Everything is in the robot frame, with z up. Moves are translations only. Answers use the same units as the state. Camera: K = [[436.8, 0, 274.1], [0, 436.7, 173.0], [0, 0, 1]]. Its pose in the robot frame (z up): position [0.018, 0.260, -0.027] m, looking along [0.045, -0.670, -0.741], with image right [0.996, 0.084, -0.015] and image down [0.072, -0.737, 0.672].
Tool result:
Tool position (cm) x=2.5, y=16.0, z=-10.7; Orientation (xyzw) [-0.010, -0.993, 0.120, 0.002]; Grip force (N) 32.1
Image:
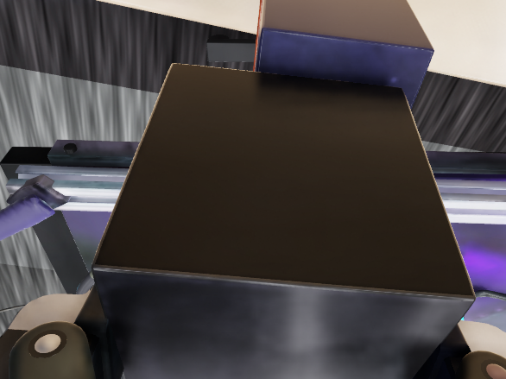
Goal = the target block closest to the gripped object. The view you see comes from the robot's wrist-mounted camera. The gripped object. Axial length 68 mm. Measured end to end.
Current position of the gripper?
x=2.5, y=16.0, z=-10.7
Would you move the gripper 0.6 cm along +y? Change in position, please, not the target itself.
x=0.0, y=0.6, z=0.0
